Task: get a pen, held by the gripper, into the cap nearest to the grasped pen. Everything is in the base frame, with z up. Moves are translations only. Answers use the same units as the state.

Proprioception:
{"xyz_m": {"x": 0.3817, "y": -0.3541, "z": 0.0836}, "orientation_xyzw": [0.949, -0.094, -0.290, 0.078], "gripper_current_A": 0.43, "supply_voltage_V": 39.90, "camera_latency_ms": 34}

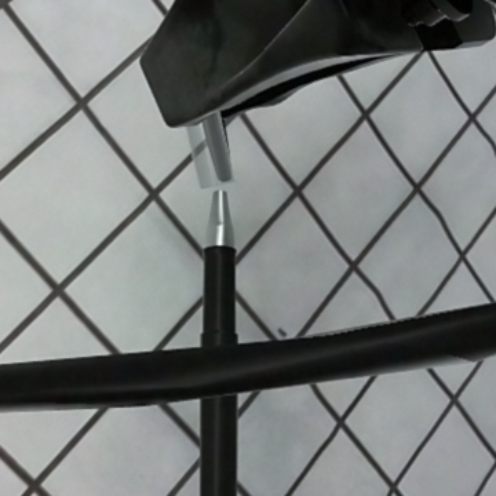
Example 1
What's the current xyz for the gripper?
{"x": 0.3817, "y": -0.3541, "z": 0.0836}
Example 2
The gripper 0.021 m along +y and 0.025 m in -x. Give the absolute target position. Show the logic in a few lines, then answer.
Now at {"x": 0.3817, "y": -0.3541, "z": 0.0836}
Move by {"x": -0.0250, "y": 0.0210, "z": 0.0000}
x: 0.3817 - 0.0250 = 0.3567
y: -0.3541 + 0.0210 = -0.3331
z: 0.0836 + 0.0000 = 0.0836
So: {"x": 0.3567, "y": -0.3331, "z": 0.0836}
